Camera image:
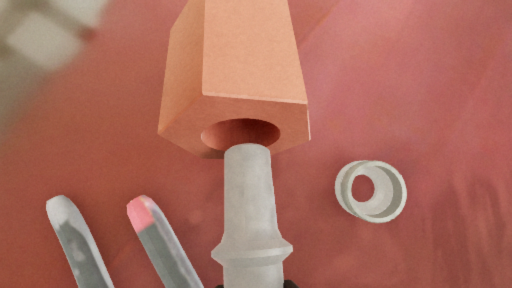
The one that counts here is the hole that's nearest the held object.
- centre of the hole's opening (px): (241, 138)
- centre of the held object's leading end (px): (247, 151)
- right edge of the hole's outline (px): (280, 136)
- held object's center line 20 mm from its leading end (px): (250, 209)
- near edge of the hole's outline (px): (239, 118)
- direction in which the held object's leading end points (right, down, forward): [-0.07, -0.91, 0.41]
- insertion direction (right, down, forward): [-0.07, -0.92, 0.38]

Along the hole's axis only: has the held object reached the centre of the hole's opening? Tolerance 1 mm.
yes
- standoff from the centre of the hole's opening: 0.7 mm
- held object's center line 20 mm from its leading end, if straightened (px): (250, 209)
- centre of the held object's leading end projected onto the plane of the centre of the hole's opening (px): (247, 149)
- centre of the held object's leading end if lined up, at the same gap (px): (241, 140)

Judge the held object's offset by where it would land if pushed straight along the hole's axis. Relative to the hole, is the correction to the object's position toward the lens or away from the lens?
Toward the lens

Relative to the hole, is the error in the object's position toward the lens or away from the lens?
Away from the lens

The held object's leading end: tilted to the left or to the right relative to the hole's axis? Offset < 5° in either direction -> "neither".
neither

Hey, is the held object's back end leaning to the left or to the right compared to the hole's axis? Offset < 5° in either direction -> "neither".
neither

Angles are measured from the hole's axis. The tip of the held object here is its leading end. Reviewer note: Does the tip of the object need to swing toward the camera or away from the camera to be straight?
The tip needs to swing 2° toward the camera.

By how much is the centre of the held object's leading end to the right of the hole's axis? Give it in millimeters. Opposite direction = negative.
1.6

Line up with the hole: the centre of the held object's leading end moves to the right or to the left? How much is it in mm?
left, 1.6 mm
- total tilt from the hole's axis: 2°
